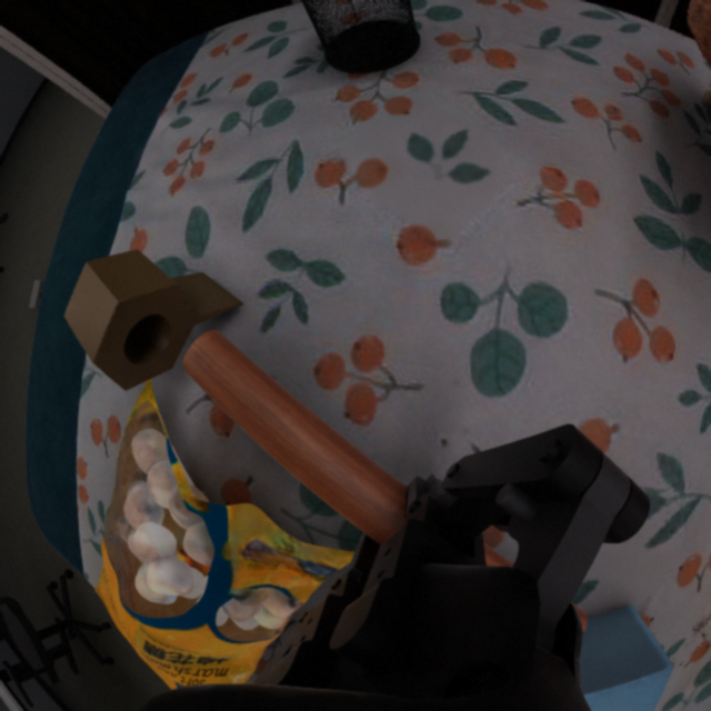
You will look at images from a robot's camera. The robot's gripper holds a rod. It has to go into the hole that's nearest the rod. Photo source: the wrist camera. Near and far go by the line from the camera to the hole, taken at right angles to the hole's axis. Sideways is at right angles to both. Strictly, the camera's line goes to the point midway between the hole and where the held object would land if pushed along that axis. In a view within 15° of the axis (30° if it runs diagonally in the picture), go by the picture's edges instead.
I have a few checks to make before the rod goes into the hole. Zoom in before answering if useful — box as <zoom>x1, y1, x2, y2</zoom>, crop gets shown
<zoom>100, 210, 360, 470</zoom>
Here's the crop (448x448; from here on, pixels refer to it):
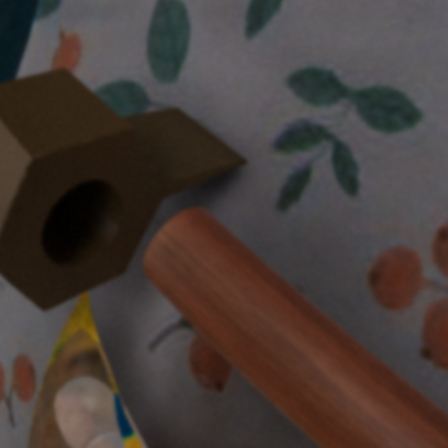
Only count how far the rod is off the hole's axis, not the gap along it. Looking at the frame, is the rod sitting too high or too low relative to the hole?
Too high
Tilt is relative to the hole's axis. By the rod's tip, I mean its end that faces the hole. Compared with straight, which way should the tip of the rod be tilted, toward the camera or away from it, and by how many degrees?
Away from the camera, 7°
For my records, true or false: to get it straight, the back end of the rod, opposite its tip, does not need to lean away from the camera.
True
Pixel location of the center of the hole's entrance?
(83, 224)
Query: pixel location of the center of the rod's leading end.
(177, 243)
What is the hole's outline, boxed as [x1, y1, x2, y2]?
[41, 180, 122, 265]
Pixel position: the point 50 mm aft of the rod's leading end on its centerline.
(304, 360)
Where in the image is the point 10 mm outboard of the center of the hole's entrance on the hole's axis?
(99, 241)
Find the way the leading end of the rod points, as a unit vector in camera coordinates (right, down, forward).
[-0.78, -0.61, 0.15]
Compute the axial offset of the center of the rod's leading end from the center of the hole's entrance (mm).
34.6 mm
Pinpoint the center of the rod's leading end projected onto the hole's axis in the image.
(143, 288)
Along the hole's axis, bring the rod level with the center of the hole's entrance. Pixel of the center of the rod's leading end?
(114, 182)
